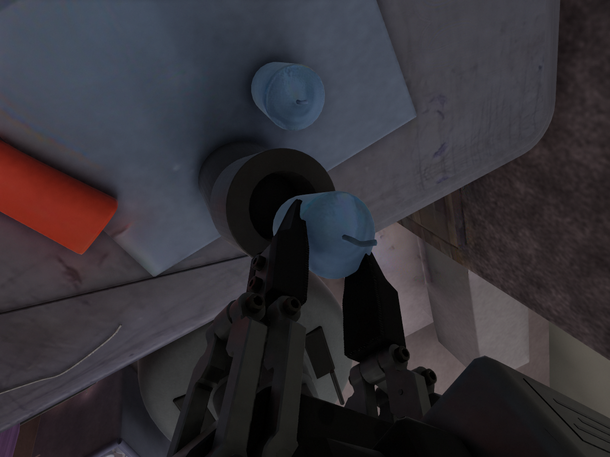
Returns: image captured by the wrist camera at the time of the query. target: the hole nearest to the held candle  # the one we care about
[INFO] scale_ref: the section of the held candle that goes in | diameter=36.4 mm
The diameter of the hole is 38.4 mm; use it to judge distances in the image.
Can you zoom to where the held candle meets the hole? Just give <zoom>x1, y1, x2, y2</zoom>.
<zoom>230, 80, 430, 280</zoom>
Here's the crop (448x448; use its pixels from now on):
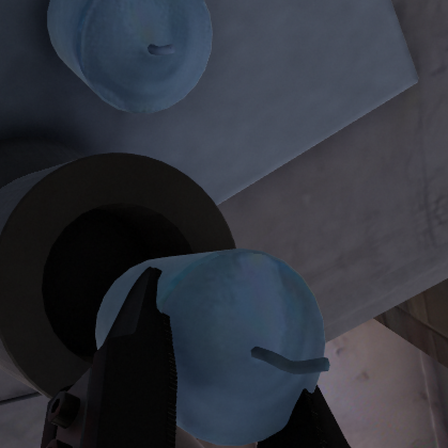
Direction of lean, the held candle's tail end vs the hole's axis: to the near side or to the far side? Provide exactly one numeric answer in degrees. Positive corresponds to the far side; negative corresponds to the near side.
0
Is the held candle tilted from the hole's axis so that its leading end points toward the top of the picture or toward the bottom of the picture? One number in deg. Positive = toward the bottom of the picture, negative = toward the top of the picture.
0
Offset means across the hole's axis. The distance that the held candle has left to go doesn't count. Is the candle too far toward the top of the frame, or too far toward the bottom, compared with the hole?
Too far toward the bottom
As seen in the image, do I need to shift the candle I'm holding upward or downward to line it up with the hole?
upward
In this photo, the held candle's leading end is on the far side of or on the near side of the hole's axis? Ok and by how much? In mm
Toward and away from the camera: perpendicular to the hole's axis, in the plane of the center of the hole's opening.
9.7 mm to the far side
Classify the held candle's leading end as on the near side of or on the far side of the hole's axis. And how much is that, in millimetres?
9.7 mm to the far side
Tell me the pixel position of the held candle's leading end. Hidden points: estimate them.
(161, 330)
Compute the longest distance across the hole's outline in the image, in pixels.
167
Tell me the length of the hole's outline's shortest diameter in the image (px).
157
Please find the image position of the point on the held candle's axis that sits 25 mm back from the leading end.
(207, 340)
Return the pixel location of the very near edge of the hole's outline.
(42, 271)
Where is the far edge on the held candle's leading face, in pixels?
(224, 340)
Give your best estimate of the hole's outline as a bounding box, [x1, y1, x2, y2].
[41, 202, 199, 369]
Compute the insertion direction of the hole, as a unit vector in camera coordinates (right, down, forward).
[-0.38, -0.09, 0.92]
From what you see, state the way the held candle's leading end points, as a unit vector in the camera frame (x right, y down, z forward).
[-0.39, -0.09, 0.92]
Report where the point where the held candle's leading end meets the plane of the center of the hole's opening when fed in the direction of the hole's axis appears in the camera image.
(155, 328)
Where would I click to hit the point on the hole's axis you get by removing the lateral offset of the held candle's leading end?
(129, 287)
